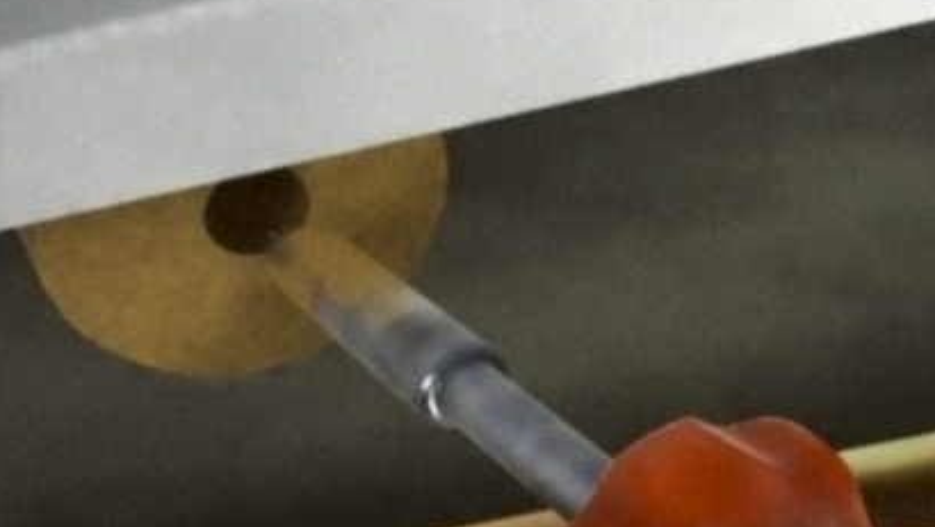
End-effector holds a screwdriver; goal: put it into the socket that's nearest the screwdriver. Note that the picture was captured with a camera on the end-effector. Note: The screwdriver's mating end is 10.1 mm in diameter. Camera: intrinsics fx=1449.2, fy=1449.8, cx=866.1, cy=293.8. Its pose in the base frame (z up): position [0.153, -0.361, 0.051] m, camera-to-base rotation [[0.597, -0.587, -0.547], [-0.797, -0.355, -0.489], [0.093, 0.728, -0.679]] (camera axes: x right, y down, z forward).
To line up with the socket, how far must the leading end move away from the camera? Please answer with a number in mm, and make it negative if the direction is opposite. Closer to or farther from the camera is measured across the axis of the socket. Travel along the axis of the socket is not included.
-0.5
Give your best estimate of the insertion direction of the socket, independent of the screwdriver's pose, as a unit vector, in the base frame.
[-0.38, 0.36, -0.85]
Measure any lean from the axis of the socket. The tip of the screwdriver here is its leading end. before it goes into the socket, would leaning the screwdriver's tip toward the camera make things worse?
no
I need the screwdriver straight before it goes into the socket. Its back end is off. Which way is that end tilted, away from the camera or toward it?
Toward the camera.
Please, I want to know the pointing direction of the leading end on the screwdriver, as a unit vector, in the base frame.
[-0.60, 0.25, -0.76]
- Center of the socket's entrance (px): [257, 210]
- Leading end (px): [275, 234]
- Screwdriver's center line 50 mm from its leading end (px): [426, 355]
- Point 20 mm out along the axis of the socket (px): [310, 285]
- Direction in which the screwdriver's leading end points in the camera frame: [-0.62, -0.30, 0.72]
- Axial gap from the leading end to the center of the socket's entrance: 6.1 mm
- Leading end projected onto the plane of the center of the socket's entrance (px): [260, 212]
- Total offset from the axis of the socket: 0.5 mm
